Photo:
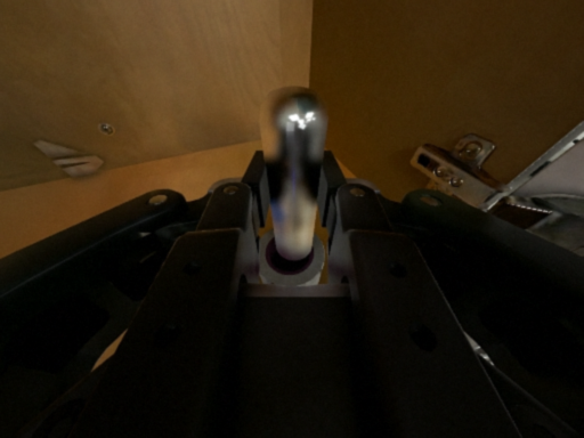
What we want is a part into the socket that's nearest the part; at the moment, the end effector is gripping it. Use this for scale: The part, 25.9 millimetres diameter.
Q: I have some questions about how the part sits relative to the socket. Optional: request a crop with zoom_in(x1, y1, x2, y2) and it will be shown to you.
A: zoom_in(180, 120, 360, 300)
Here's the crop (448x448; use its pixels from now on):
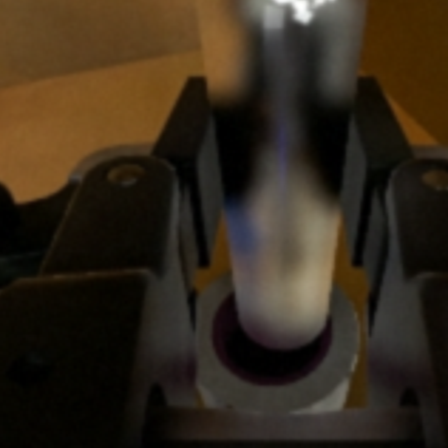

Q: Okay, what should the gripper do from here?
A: Swing the part's upper end 3.7° nearer to the camera, pivoting on its leading end. Move the part 3 mm to the left and 4 mm nearer to the camera. Then guide it straight in.

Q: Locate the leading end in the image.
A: [282, 313]

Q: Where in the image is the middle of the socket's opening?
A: [271, 327]

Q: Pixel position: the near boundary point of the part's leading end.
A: [284, 352]

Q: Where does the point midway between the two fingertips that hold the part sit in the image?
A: [282, 123]

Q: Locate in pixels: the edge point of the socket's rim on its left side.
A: [219, 329]

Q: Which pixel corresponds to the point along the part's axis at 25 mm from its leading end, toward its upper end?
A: [282, 256]

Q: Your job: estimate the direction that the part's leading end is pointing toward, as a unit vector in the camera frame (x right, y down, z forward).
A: [0.01, 0.69, 0.73]

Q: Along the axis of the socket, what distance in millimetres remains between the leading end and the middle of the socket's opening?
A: 1 mm

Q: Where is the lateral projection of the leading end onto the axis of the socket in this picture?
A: [271, 325]

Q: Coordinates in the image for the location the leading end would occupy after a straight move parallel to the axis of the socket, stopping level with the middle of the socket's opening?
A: [282, 315]
